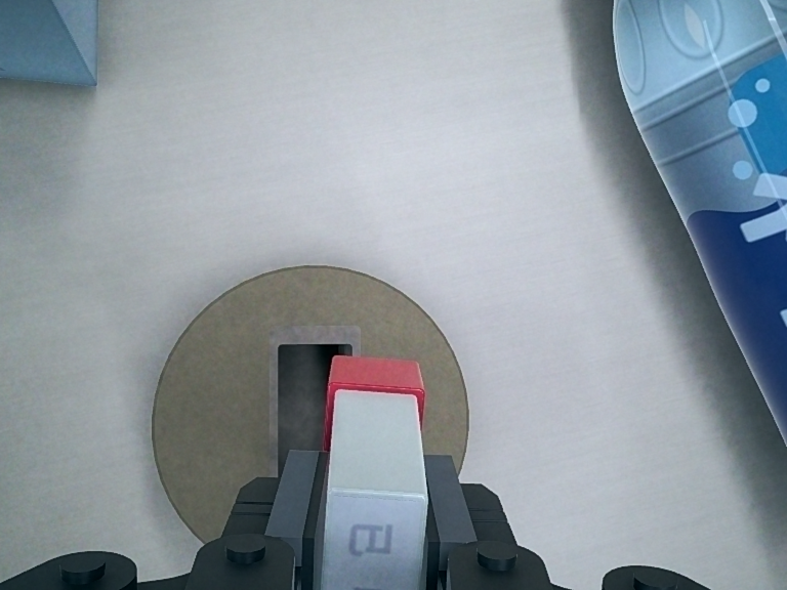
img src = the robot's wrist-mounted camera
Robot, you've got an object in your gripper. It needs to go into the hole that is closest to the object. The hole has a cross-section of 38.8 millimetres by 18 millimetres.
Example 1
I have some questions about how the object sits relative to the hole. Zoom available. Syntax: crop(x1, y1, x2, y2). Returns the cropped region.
crop(170, 130, 630, 590)
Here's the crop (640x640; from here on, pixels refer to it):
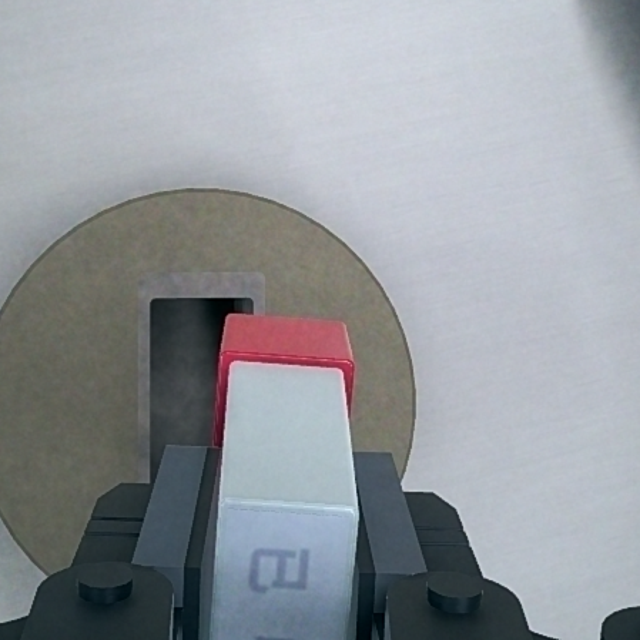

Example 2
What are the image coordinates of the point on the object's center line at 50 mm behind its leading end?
x=276, y=595

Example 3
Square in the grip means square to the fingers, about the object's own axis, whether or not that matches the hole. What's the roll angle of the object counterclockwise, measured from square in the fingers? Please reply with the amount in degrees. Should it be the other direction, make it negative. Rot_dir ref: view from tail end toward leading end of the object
-2

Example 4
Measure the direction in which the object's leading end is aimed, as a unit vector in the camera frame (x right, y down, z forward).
[-0.03, -0.16, 0.99]

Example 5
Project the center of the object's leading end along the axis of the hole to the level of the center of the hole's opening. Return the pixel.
x=246, y=408

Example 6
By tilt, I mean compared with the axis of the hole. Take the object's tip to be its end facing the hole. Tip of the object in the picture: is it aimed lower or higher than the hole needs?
higher

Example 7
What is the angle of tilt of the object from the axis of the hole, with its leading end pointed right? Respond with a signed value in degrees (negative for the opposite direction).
+8

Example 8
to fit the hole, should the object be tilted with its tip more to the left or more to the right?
left

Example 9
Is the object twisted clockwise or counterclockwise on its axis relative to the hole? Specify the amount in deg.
Clockwise, 4°

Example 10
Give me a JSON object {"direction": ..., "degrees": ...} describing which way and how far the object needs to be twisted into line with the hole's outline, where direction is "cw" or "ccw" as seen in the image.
{"direction": "ccw", "degrees": 4}

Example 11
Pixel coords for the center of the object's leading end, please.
x=276, y=443

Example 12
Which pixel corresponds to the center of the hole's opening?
x=202, y=409

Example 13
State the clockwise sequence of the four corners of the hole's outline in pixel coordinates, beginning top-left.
x=149, y=298, x=253, y=297, x=253, y=518, x=150, y=522

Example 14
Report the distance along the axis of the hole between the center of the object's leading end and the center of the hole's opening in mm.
Can't tell exactly from nearly end-on: probably 26 to 50 mm. A side view would settle it.

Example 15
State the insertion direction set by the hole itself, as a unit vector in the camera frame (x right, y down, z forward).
[-0.17, 0.00, 0.98]
